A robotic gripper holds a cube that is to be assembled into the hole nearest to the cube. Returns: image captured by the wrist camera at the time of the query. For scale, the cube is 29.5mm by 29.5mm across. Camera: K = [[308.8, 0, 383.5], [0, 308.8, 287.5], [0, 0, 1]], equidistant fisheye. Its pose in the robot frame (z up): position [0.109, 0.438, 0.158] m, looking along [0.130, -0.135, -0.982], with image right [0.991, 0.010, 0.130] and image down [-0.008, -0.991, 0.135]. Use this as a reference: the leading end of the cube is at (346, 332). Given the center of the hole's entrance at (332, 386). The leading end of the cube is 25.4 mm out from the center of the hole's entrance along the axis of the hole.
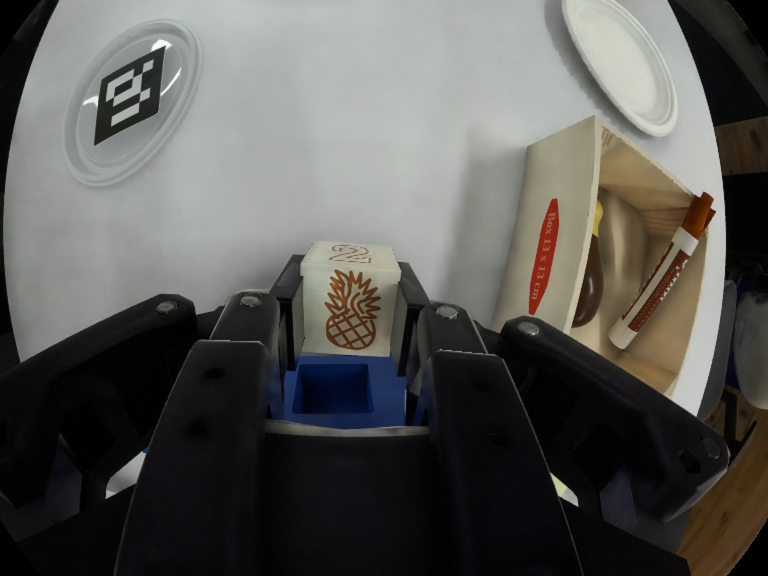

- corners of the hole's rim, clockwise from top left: (299, 364), (367, 363), (374, 412), (291, 413)
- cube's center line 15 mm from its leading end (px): (348, 294)
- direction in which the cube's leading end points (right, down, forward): [-0.11, 0.93, 0.36]
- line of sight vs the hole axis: 49 degrees
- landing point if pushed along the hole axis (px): (347, 385)
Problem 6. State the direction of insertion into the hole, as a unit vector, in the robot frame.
[0.00, -0.96, -0.27]
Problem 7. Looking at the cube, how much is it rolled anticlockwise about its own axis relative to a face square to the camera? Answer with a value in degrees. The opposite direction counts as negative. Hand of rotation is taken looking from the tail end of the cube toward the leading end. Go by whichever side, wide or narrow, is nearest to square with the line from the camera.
0
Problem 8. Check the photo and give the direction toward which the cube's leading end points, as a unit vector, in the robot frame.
[-0.07, -0.97, -0.24]
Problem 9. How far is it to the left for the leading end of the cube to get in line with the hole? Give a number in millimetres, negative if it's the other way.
+5.9
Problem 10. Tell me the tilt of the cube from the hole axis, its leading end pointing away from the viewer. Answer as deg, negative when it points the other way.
-2
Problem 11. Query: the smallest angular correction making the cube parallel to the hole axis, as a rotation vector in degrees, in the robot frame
[2, -1, 4]
